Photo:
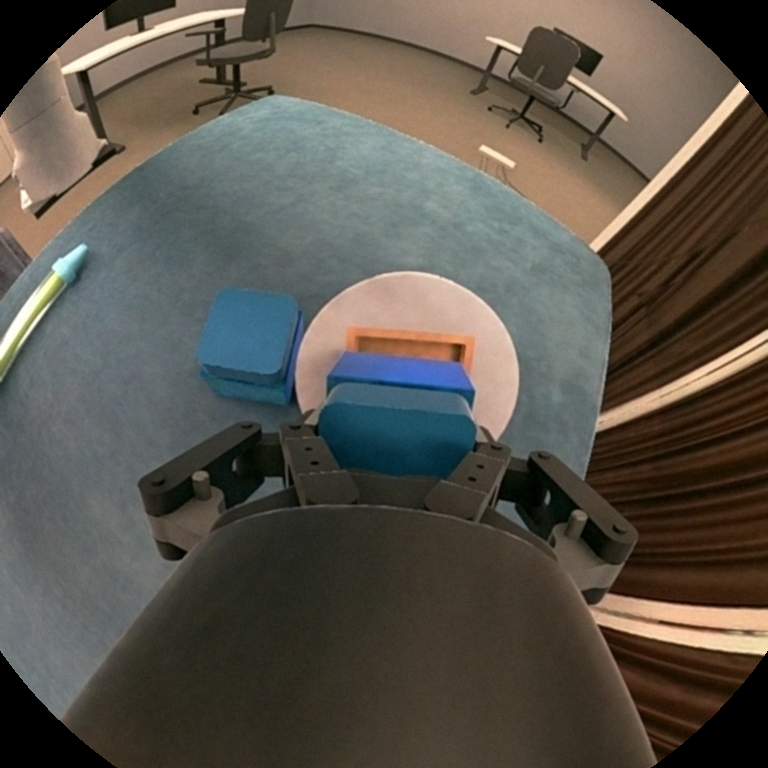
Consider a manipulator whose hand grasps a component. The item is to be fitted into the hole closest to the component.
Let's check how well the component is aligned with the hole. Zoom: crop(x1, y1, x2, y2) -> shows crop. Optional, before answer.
crop(270, 270, 530, 530)
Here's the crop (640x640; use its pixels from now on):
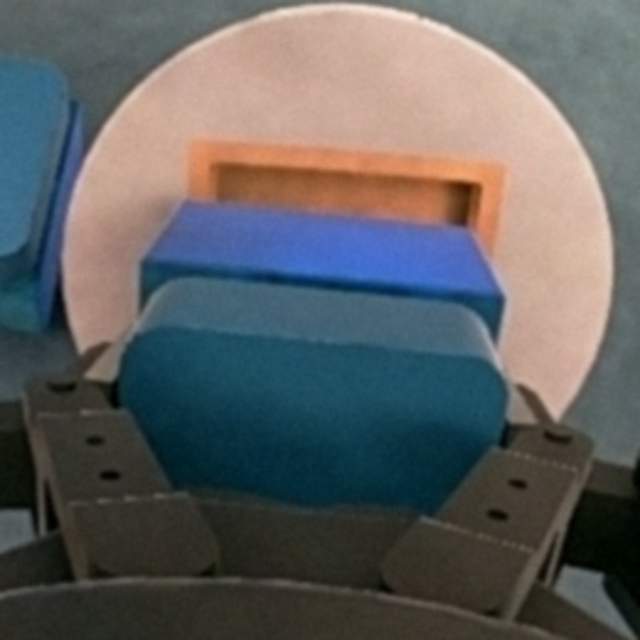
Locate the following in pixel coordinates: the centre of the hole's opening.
(336, 298)
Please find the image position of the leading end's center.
(313, 347)
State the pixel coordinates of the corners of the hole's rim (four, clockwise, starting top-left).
(209, 161), (483, 182), (447, 420), (204, 400)
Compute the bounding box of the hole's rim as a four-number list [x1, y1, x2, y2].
[204, 161, 483, 420]
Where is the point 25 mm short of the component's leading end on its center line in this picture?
(309, 403)
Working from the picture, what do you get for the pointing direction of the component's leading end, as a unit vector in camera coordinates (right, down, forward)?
[0.07, -0.36, 0.93]
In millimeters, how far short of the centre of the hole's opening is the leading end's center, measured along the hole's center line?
18.4 mm
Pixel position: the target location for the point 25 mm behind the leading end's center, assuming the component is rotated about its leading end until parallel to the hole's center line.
(307, 403)
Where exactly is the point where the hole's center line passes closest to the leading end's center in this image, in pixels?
(334, 330)
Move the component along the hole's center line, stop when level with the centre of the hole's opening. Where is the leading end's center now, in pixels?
(316, 313)
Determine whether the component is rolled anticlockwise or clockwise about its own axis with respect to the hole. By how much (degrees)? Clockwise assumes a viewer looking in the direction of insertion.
1° clockwise
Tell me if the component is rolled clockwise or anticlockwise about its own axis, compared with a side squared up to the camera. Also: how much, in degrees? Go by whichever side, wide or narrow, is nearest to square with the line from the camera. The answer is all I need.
1° clockwise
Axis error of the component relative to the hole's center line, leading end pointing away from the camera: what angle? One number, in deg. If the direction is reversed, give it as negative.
0
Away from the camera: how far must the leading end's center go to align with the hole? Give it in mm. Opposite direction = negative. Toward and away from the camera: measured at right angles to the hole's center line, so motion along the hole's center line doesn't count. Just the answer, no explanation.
-4.4
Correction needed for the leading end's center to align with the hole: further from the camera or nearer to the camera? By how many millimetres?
4.4 mm nearer
